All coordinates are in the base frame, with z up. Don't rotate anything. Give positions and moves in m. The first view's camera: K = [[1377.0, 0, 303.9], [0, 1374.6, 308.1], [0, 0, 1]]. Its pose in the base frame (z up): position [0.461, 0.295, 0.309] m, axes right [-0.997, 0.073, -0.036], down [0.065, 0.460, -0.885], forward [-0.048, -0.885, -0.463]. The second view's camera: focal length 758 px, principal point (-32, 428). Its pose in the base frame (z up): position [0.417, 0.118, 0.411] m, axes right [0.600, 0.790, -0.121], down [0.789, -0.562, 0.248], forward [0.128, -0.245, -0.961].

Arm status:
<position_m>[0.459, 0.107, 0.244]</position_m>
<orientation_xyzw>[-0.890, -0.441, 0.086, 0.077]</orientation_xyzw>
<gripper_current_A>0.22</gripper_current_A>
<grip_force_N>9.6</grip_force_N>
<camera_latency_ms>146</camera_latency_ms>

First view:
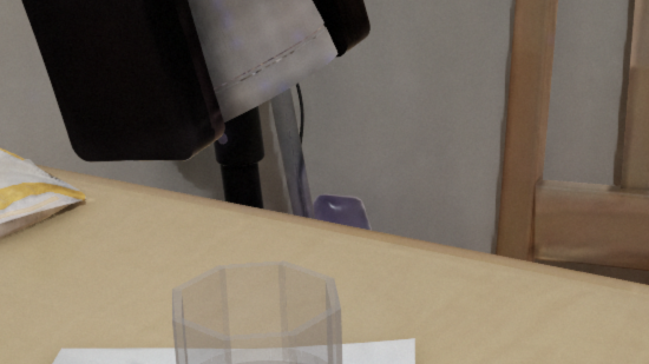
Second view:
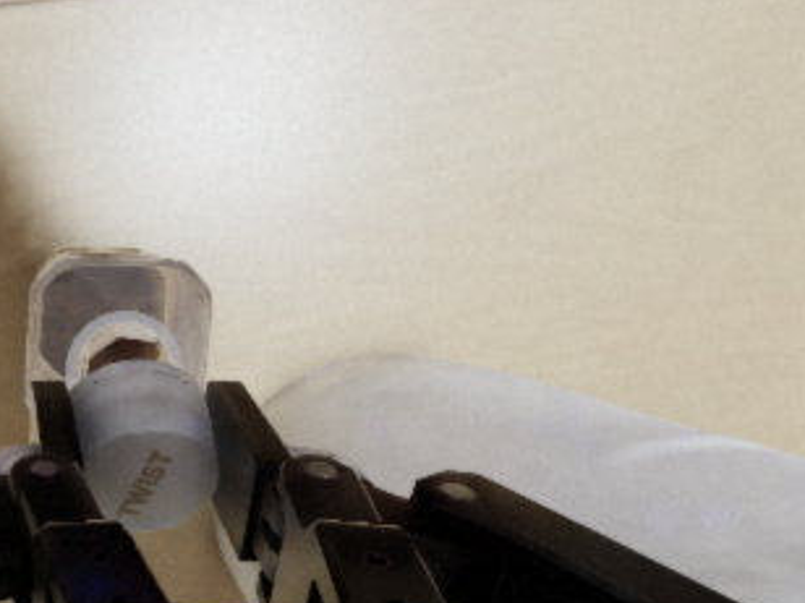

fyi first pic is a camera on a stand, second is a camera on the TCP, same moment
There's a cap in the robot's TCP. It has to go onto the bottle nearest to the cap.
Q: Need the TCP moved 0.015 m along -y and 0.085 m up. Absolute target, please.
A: [0.459, 0.092, 0.329]
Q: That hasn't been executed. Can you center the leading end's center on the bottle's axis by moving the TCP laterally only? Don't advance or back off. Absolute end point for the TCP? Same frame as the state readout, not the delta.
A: [0.458, 0.110, 0.244]
